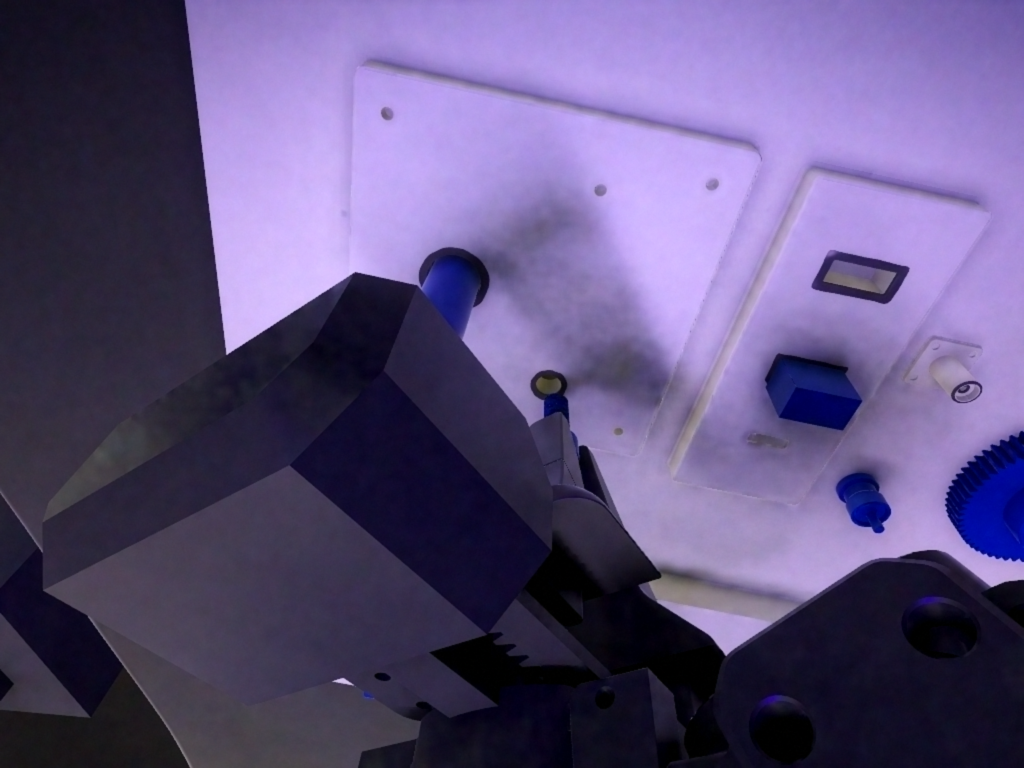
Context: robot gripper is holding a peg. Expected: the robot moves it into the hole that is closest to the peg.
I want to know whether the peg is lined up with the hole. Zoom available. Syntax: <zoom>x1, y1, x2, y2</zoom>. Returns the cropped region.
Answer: <zoom>510, 350, 610, 450</zoom>
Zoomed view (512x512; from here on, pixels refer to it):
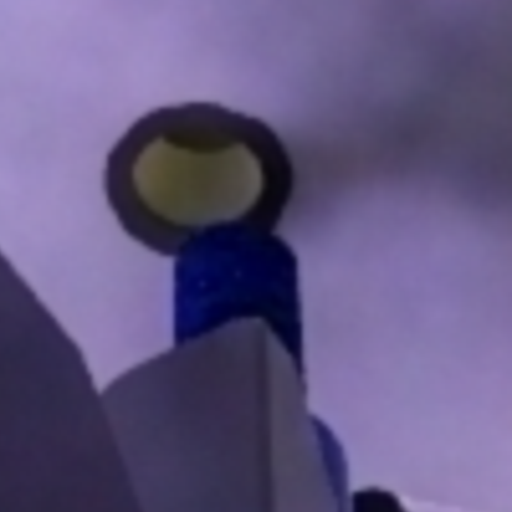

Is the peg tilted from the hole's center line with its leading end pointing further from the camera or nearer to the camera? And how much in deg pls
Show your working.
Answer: Leading end at (235, 266)
10 mm back along its center line: (238, 362)
If it were straight, that would be at (230, 359)
The difference has a component of 2.4 px further from the camera
At about 12.25 px/mm, that's 2.4 / 12.25 = 0.2 mm
Its tail end leans asin(0.2 / 10) = 1° that way, so its leading end points nearer to the camera
Answer: 1 degree nearer

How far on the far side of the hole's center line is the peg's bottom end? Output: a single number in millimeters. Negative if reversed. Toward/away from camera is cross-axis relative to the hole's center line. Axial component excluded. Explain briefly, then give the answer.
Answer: Leading end at (235, 266), hole at (197, 182)
Gap along the axis ≈ 5.4 mm
Pushed straight in, it lands at (238, 218)
Its miss has a component of 33.5 px further from the camera
Scale that way ≈ 11.99 px/mm
Offset = 33.5 / 11.99 = 2.8 mm
Answer: 2.8
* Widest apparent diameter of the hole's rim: 131 px
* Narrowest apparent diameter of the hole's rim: 105 px
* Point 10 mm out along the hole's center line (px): (191, 270)
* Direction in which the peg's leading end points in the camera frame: [0.04, -0.59, 0.80]
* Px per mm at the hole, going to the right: 14.8
